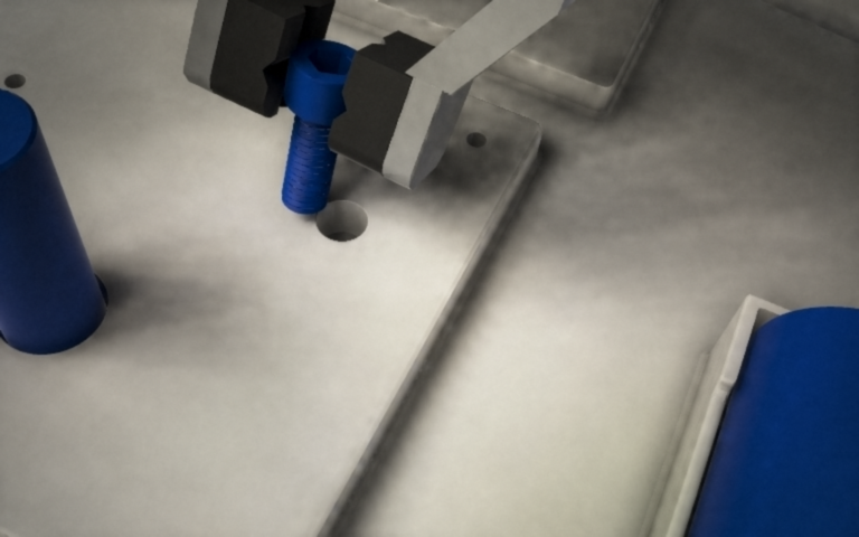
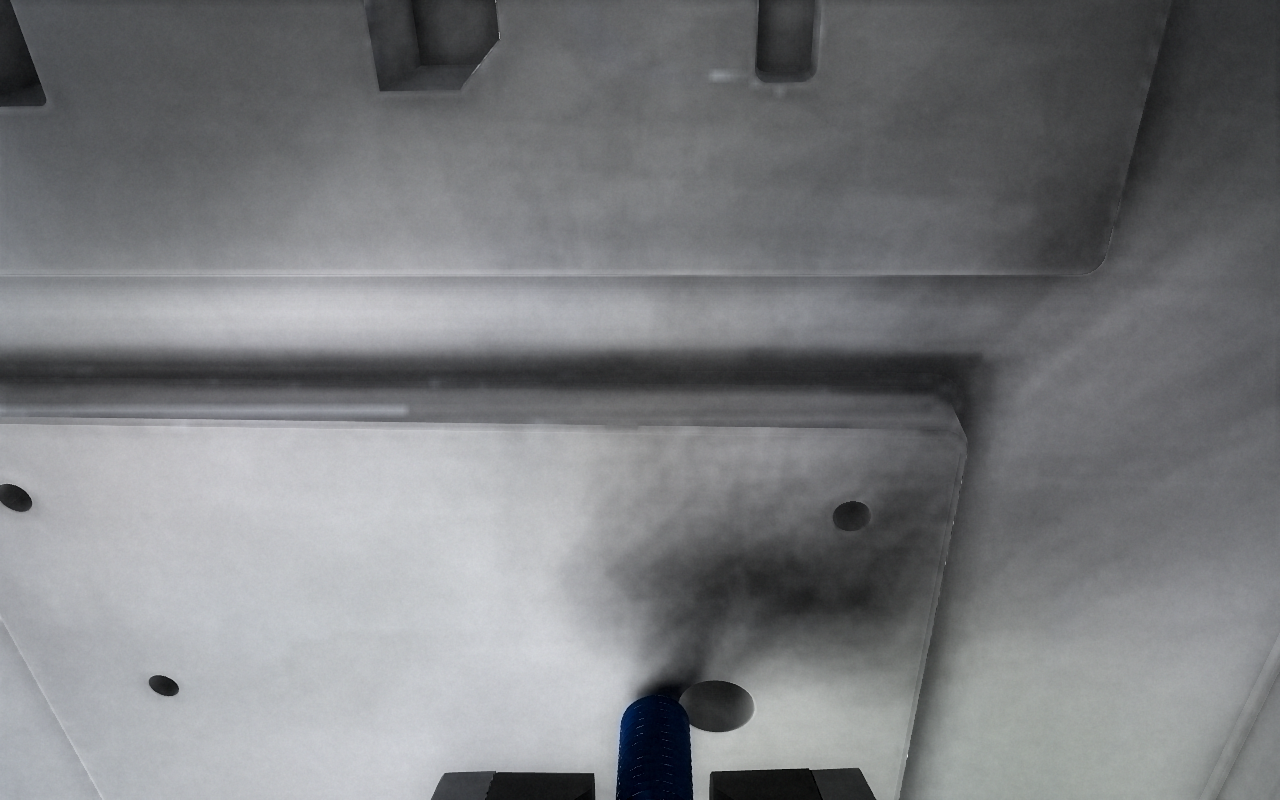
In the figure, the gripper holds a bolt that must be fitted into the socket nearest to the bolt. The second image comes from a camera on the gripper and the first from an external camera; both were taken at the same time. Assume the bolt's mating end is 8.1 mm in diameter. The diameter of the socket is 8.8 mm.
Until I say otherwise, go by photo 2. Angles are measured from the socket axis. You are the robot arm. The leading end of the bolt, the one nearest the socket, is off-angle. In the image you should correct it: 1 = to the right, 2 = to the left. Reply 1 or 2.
1
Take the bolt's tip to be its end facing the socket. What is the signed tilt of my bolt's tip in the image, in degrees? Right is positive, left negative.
-3°
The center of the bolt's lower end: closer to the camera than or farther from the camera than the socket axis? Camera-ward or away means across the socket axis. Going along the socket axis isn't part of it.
farther
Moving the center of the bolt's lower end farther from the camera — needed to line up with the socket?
no
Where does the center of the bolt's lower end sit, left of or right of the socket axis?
left
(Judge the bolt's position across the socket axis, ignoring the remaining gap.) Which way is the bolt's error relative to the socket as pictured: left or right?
Left
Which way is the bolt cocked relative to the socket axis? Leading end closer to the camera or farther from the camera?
farther
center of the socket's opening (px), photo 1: (342, 220)
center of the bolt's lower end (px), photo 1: (304, 199)
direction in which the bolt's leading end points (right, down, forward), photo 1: [-0.24, 0.71, 0.66]
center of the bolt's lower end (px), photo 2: (655, 721)
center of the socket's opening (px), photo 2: (716, 707)
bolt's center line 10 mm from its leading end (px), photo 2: (654, 780)
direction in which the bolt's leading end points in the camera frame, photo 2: [0.02, -0.28, 0.96]
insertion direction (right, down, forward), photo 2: [0.07, -0.51, 0.86]
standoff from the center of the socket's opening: 2 mm
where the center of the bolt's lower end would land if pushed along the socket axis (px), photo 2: (656, 708)
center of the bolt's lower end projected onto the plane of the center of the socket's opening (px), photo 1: (304, 206)
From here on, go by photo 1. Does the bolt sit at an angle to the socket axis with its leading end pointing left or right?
left
